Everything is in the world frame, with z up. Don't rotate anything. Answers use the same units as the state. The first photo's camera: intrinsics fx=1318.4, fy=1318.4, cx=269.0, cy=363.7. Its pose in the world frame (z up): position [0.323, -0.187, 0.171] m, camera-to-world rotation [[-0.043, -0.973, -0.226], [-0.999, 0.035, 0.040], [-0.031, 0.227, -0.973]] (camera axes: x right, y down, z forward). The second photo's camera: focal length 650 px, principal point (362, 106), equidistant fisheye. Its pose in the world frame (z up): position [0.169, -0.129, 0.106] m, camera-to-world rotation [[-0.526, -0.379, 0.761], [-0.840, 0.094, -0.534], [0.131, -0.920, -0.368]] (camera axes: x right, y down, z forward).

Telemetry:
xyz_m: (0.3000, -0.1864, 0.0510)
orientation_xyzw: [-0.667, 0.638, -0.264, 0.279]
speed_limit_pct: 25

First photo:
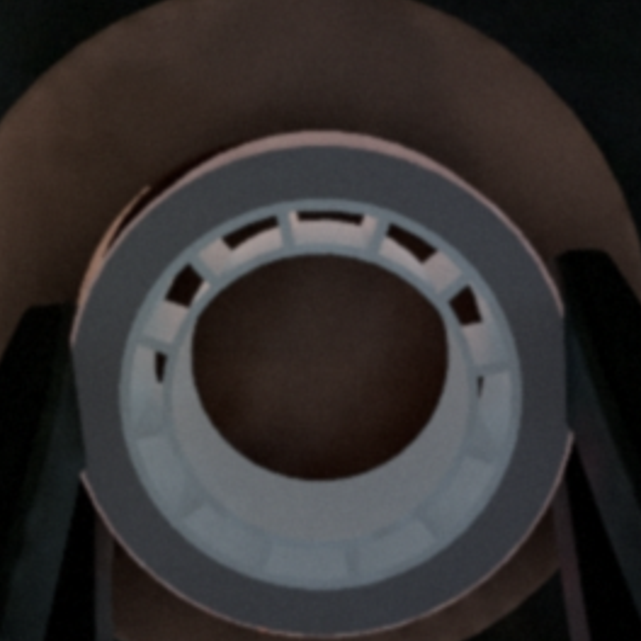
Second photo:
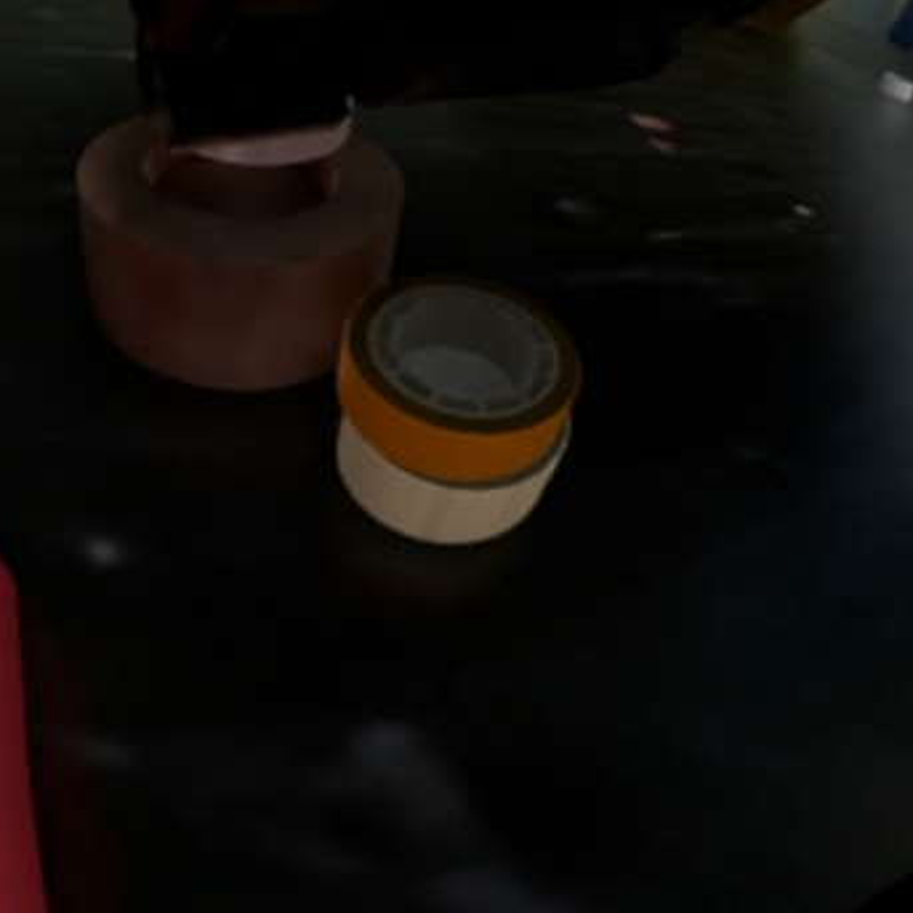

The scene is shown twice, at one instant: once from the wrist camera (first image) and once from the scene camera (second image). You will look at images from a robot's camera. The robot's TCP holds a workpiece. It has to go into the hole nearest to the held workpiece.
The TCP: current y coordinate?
-0.1864 m
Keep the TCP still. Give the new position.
(0.3000, -0.1864, 0.0510)
